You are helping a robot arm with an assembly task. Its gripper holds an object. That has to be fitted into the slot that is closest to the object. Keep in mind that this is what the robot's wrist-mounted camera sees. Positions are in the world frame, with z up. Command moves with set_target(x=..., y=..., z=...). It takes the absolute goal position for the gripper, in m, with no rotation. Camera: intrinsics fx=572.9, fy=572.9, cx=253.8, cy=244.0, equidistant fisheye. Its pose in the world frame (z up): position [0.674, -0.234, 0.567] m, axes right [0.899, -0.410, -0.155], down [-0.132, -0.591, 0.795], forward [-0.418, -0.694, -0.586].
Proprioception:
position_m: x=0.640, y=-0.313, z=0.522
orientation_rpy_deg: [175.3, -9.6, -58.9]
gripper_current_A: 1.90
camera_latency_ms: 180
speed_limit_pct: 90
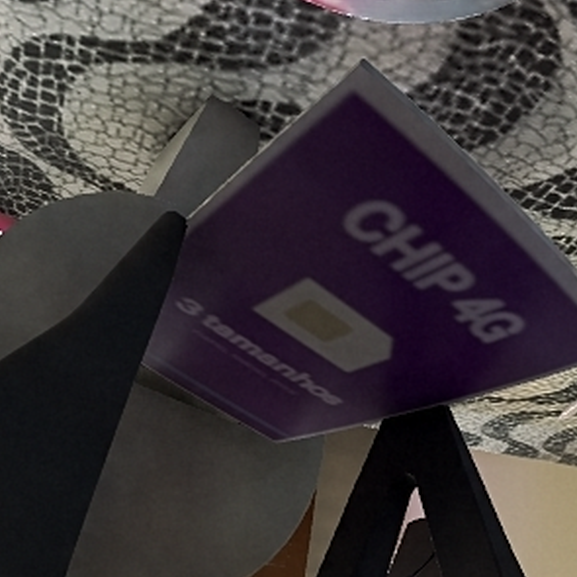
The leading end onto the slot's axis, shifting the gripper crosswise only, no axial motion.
set_target(x=0.639, y=-0.312, z=0.521)
